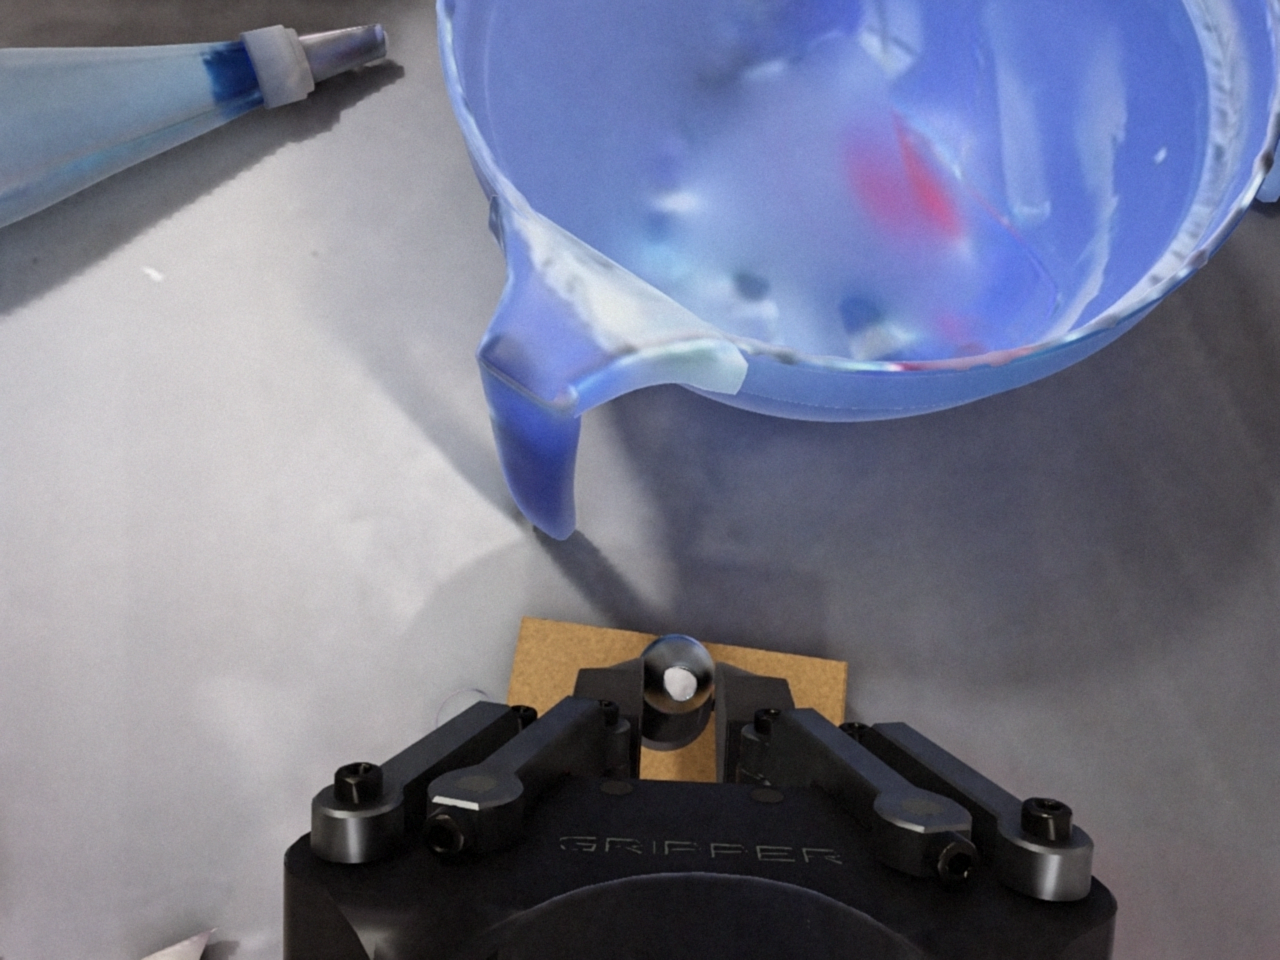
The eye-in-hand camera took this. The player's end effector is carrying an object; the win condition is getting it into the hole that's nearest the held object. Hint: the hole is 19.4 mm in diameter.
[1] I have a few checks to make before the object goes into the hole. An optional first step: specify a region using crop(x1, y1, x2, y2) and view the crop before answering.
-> crop(580, 570, 790, 780)
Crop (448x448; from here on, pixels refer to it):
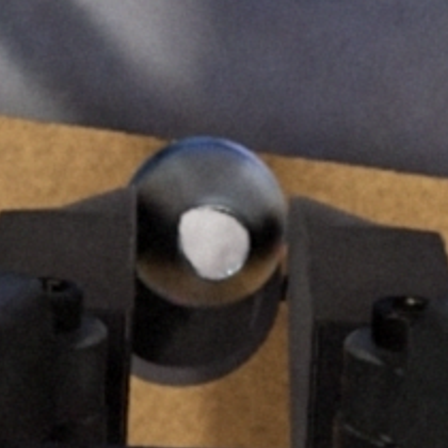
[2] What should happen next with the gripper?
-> Swing the object's upper end 13° toward the top of the picture, pivoting on its leading end. Move the object 2.2 mm to the left and 3.9 mm toward the bottom of the picture. Then slide it straight in.
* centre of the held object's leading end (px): [203, 222]
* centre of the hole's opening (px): [178, 280]
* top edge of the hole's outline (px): [177, 195]
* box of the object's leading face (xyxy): [119, 137, 287, 307]
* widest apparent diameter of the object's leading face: 171 px
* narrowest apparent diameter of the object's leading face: 167 px
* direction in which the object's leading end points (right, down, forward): [0.00, 0.13, 0.99]
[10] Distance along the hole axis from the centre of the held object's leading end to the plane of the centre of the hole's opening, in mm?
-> Unclear from nearly end-on: about 0 to 20 mm. A side view would help.
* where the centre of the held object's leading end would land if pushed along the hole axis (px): [197, 246]
